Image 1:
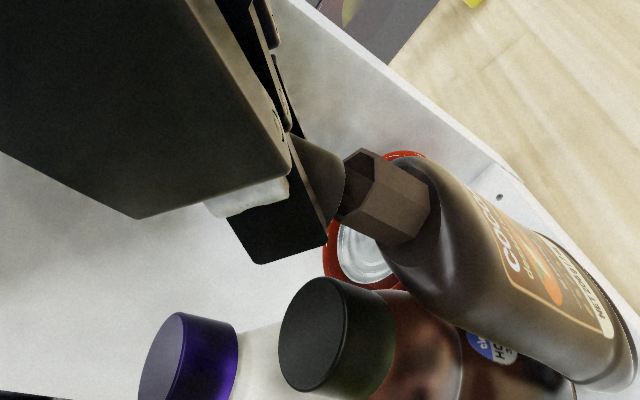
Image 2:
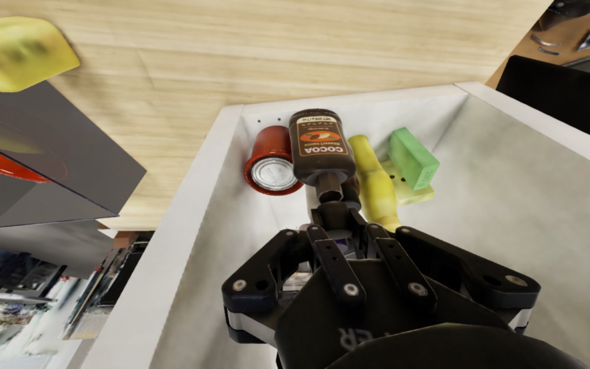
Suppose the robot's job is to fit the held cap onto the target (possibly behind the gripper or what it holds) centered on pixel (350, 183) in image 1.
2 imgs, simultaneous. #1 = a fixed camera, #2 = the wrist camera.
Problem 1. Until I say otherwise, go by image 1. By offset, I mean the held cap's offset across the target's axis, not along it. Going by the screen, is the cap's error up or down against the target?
The error is down on the screen.
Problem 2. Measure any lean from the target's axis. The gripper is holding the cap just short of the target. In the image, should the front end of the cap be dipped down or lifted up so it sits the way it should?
down
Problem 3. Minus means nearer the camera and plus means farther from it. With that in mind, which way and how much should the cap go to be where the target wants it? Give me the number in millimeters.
-3.3 mm
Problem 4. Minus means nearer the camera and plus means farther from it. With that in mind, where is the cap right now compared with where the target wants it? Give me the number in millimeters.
+3.3 mm
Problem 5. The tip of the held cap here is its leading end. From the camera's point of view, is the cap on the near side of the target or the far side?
The far side.
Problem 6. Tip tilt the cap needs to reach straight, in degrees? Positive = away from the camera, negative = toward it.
+4°
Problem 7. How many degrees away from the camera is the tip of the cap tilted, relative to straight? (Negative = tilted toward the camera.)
-4°
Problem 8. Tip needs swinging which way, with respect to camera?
Away from the camera.
